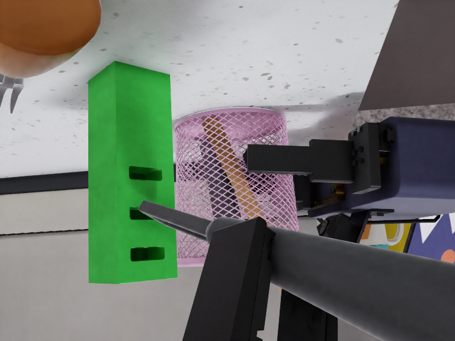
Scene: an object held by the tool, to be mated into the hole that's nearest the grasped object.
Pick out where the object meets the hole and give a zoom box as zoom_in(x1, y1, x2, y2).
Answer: zoom_in(110, 120, 270, 280)
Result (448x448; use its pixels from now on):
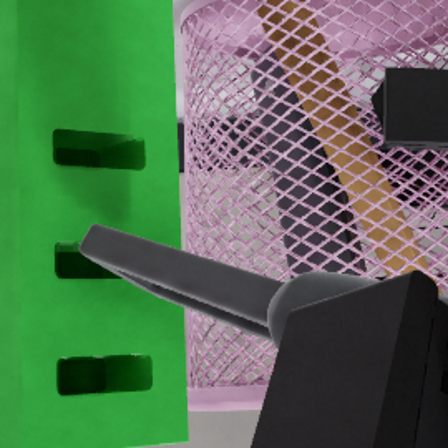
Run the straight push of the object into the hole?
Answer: No. Swing the object's rear end 13 deg up in the image and 10 deg away from the camera, pivoting on its leading end. Twist it 27 deg counterclockwise, as seen from its rear end. Then guide it straight in.
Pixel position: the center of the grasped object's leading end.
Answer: (118, 257)
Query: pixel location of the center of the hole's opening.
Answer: (103, 260)
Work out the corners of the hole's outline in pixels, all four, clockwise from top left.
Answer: (54, 241), (148, 243), (149, 278), (54, 278)
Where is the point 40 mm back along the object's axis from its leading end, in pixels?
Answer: (248, 304)
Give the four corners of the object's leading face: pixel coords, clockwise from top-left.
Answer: (90, 221), (162, 264), (146, 292), (73, 250)
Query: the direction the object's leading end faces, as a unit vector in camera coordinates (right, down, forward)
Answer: [-0.55, -0.07, 0.83]
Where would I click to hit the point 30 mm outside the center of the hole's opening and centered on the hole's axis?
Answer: (215, 238)
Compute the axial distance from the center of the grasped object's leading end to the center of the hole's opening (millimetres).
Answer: 4.9 mm
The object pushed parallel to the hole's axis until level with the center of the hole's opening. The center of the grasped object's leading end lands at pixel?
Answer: (102, 260)
